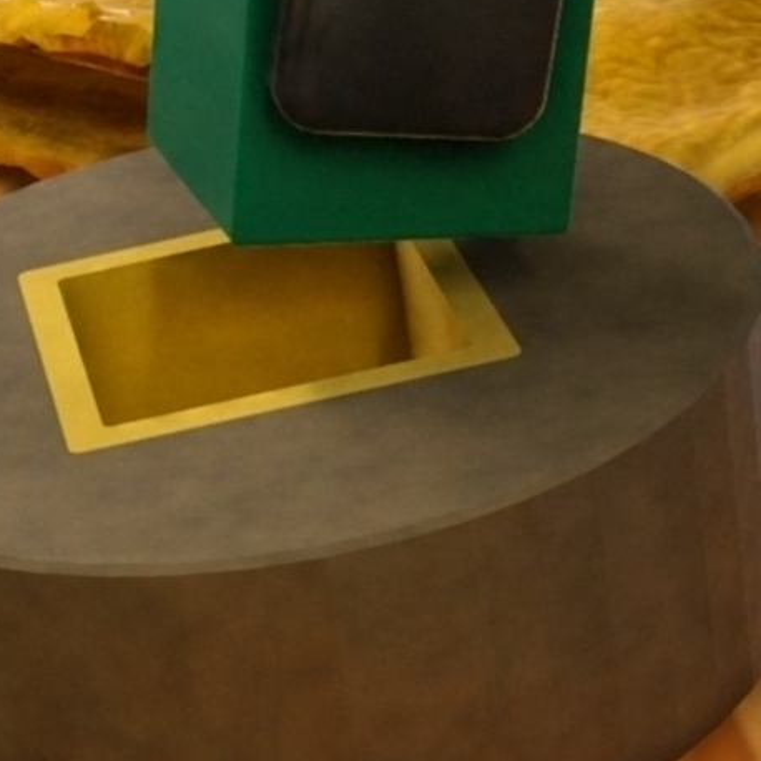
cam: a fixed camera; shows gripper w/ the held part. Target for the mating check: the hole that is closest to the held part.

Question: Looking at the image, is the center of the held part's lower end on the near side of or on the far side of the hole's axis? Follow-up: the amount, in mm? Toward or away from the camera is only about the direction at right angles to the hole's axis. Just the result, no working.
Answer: Far side, 1.2 mm
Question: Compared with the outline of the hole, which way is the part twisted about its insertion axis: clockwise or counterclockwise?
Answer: It's twisted counterclockwise.
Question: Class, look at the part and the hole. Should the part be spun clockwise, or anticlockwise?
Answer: clockwise
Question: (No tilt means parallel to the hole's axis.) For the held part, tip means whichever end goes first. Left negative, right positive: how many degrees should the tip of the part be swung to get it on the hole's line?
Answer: 13°
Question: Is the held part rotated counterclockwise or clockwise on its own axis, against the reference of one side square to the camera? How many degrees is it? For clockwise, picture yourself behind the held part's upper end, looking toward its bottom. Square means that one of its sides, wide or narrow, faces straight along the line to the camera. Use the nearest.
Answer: Counterclockwise, 19°
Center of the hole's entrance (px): [254, 311]
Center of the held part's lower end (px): [349, 186]
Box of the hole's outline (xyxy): [55, 205, 474, 428]
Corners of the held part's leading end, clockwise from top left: [144, 140], [452, 129], [571, 236], [233, 250]
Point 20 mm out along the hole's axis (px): [218, 102]
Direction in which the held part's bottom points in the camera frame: [-0.02, 0.92, 0.39]
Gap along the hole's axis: 9.8 mm
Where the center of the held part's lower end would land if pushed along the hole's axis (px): [364, 287]
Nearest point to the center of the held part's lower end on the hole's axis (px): [237, 210]
